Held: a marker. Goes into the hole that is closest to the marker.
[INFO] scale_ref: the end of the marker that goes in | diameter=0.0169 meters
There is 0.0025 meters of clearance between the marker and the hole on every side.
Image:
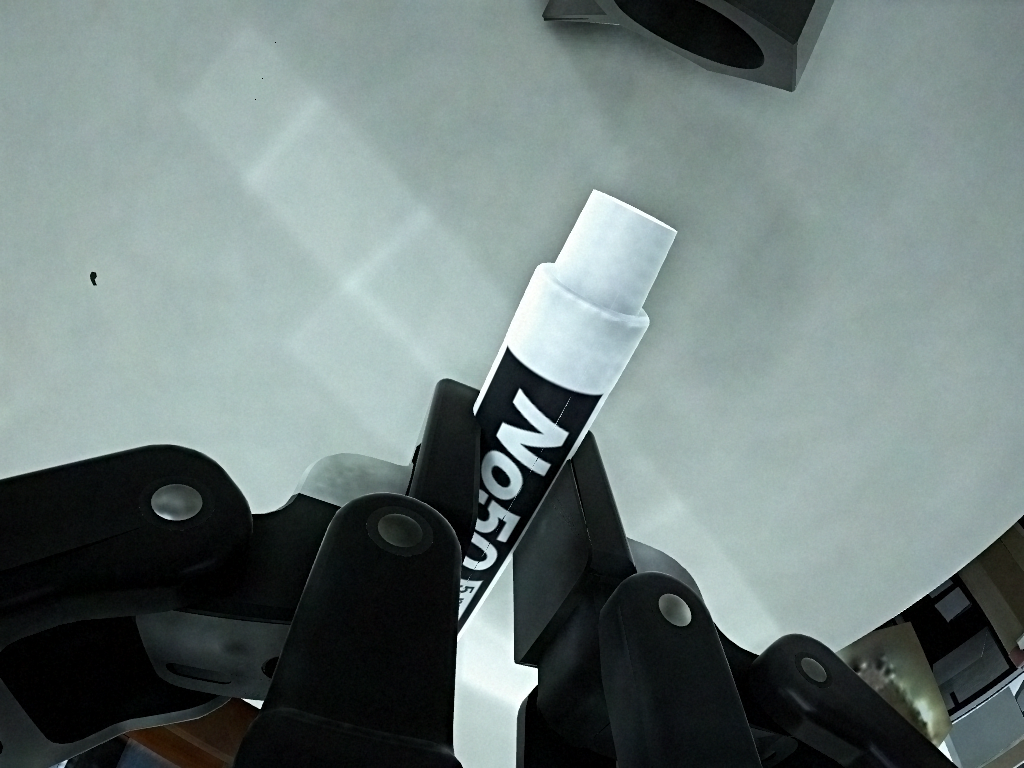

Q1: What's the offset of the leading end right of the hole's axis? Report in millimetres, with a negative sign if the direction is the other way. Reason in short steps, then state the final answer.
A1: Leading end at (635, 210), hole at (688, 27)
Gap along the axis ≈ 26.6 mm
Pushed straight in, it lands at (720, 34)
Its miss has a component of 31.9 px right
Scale that way ≈ 7.81 px/mm
Offset = 31.9 / 7.81 = 4.1 mm
So: 4.1
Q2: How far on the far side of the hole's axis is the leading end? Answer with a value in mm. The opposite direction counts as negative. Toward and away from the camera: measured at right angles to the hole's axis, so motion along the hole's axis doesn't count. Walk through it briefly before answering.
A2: Leading end at (635, 210), hole at (688, 27)
Gap along the axis ≈ 26.6 mm
Pushed straight in, it lands at (720, 34)
Its miss has a component of 8.3 px towards the camera
Scale that way ≈ 2.32 px/mm
Offset = 8.3 / 2.32 = 3.6 mm
So: -3.6
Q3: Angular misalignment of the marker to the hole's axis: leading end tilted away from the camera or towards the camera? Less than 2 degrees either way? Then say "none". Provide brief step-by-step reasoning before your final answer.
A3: Leading end at (635, 210)
50 mm back along its center line: (491, 492)
If it were straight, that would be at (491, 492)
The difference has a component of 0.3 px towards the camera
At about 3.73 px/mm, that's 0.3 / 3.73 = 0.1 mm
Its back end leans asin(0.1 / 50) = 0° that way
So: none
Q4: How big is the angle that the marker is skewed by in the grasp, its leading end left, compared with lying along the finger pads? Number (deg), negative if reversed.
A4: 0
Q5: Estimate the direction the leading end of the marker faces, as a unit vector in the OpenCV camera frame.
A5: [0.39, -0.81, -0.45]
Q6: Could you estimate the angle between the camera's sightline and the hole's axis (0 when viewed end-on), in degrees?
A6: 71 degrees
